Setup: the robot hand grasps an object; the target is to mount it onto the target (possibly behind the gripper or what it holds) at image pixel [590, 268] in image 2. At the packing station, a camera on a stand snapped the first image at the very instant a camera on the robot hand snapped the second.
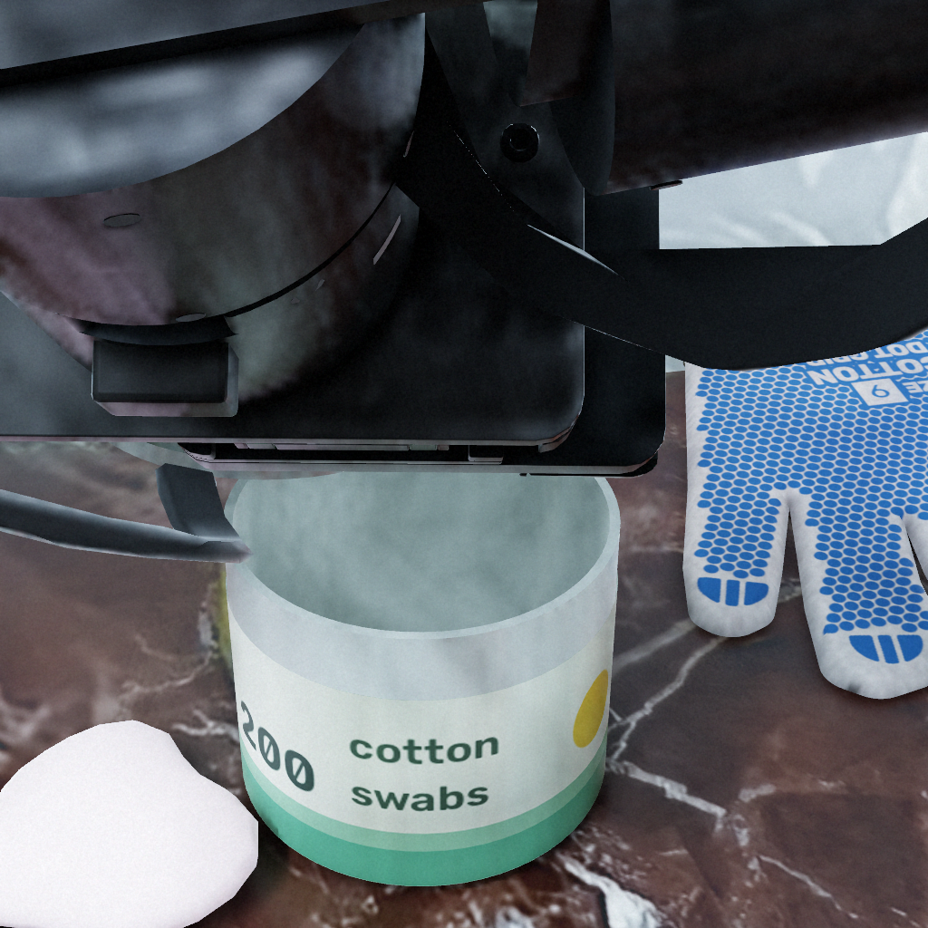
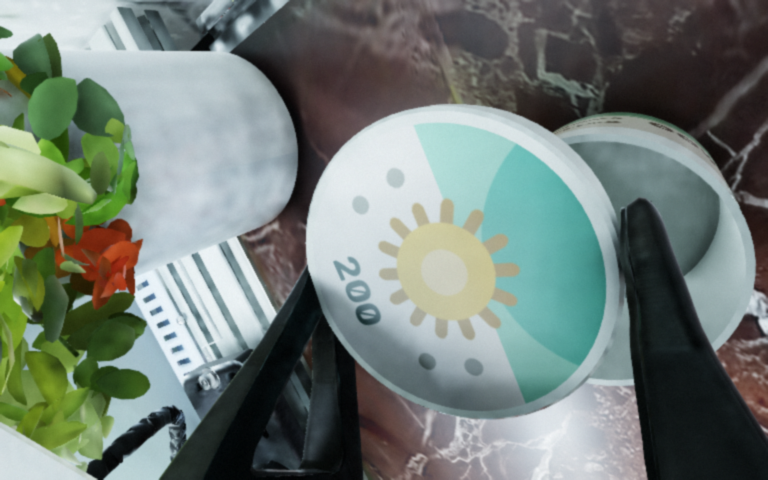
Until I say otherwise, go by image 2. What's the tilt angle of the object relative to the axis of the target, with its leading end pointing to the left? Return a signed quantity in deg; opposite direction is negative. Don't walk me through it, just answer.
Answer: 1

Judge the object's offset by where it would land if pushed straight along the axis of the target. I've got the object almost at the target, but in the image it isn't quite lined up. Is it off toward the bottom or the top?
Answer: top

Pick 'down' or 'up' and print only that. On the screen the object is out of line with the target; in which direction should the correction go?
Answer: down

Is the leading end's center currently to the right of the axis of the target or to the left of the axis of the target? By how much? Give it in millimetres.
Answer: 31.7 mm left
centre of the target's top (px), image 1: (421, 512)
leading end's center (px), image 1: (278, 362)
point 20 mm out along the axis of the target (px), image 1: (420, 426)
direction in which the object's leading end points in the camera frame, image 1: [-0.02, 0.83, 0.56]
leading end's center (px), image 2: (459, 257)
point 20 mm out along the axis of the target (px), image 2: (581, 295)
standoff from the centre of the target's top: 24.4 mm
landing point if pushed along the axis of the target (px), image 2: (485, 231)
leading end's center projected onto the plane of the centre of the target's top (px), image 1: (284, 466)
